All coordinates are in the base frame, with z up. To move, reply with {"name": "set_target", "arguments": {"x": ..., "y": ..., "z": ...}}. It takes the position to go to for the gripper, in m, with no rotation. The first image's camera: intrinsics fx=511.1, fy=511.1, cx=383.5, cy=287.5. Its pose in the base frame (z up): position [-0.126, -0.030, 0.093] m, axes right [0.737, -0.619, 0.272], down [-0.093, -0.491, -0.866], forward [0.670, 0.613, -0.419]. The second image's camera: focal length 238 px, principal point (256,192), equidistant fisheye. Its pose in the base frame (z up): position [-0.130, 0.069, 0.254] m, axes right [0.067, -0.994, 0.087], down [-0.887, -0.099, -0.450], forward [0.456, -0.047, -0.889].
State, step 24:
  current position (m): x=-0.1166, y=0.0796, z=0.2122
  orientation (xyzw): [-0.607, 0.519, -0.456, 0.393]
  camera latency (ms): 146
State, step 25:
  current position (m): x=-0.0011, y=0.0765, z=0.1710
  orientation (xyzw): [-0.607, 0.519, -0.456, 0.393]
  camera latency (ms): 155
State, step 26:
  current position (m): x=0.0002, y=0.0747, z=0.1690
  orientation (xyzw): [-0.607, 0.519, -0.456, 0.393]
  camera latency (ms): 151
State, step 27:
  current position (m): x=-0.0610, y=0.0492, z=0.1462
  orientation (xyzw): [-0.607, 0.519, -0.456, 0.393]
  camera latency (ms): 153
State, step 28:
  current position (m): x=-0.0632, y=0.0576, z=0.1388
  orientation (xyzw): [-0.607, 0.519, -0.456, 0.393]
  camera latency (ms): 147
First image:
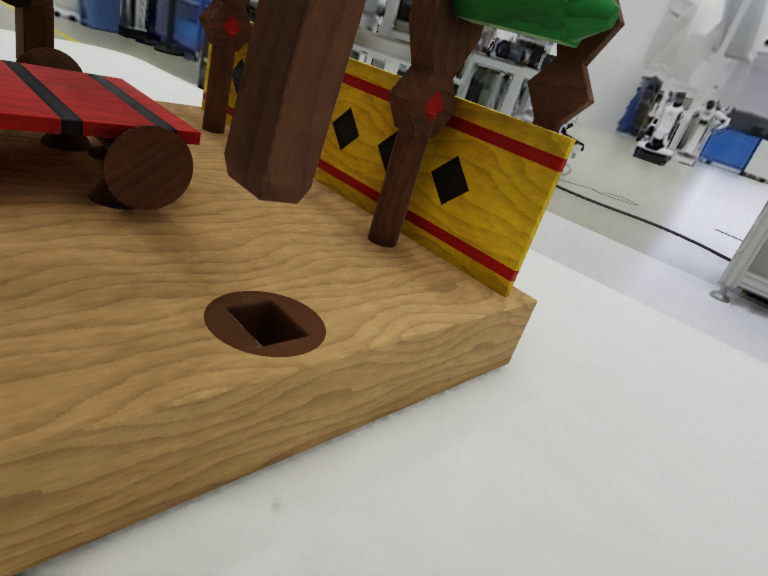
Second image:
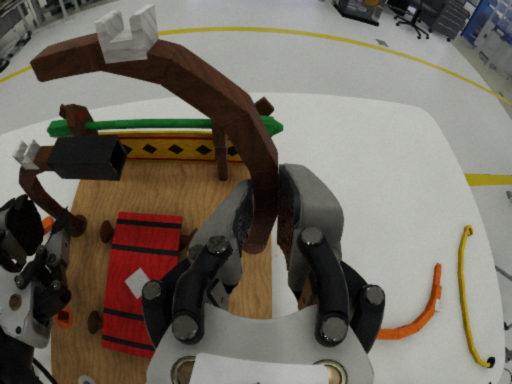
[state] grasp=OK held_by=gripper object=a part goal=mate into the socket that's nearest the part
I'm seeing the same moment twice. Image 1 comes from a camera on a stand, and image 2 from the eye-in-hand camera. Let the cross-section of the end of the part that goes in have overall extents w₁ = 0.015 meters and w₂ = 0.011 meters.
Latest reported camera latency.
147 ms
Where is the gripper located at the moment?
x=-0.0632, y=0.0576, z=0.1388
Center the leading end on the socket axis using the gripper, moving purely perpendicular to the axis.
{"name": "set_target", "arguments": {"x": -0.0552, "y": 0.0587, "z": 0.1388}}
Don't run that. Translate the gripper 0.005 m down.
{"name": "set_target", "arguments": {"x": -0.0632, "y": 0.0576, "z": 0.1338}}
